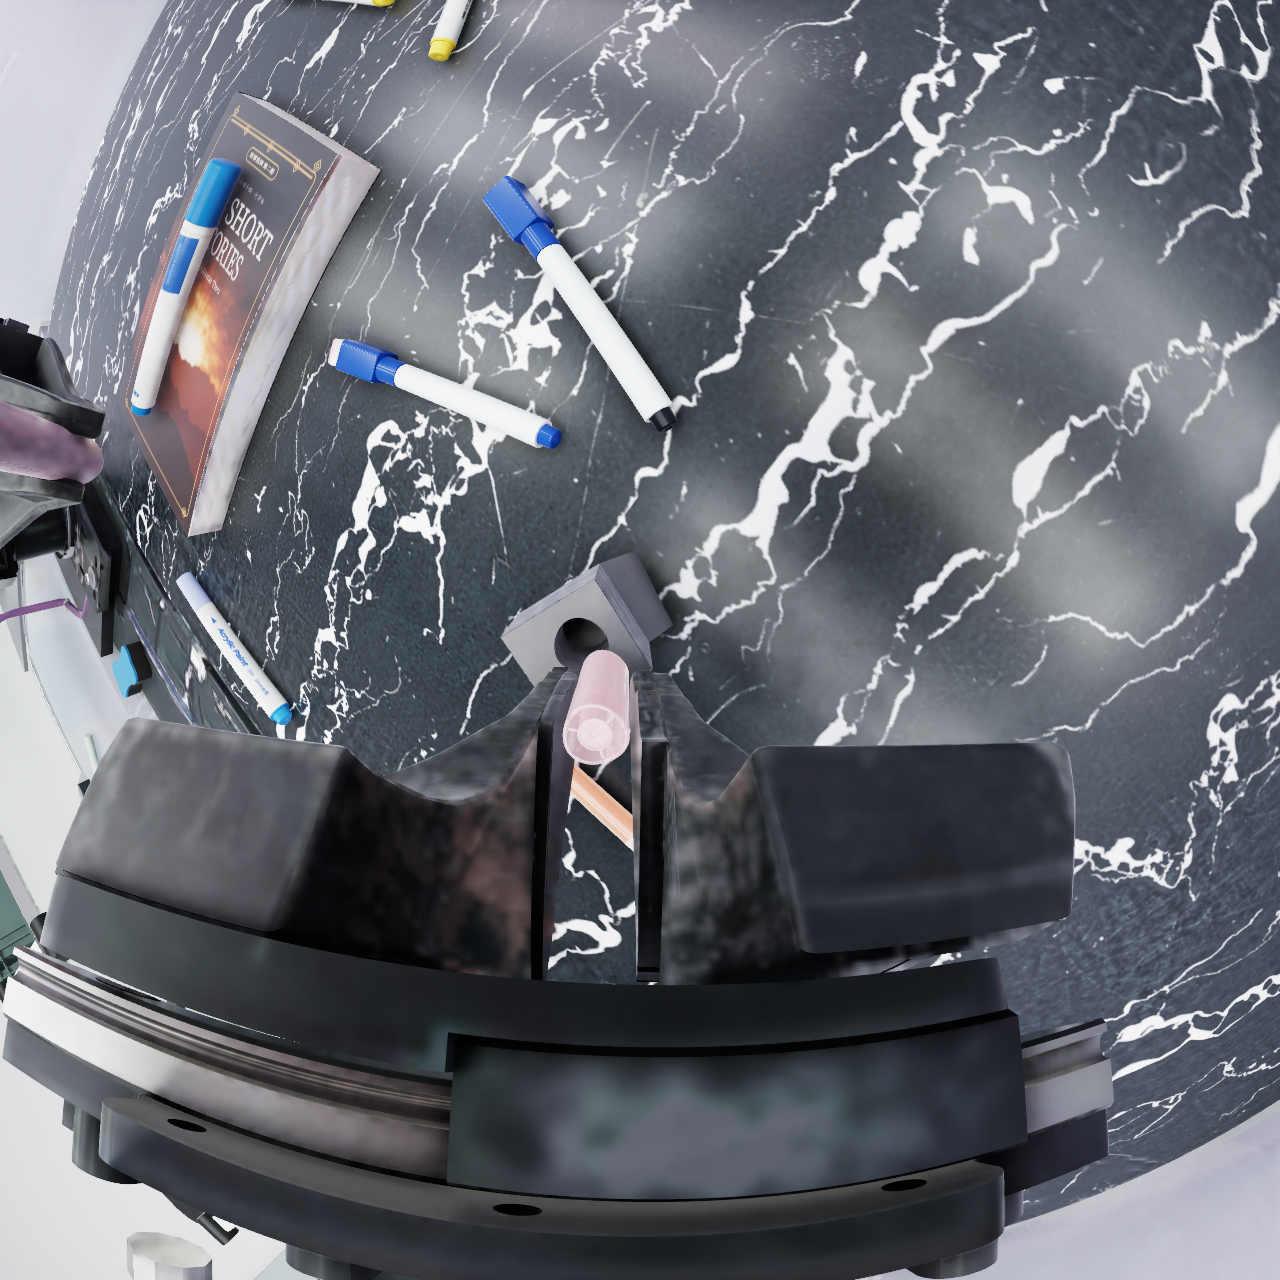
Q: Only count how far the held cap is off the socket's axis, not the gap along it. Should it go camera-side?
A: Yes.
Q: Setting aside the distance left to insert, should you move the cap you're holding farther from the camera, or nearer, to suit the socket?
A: Nearer
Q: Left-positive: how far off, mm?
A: -7.0 mm
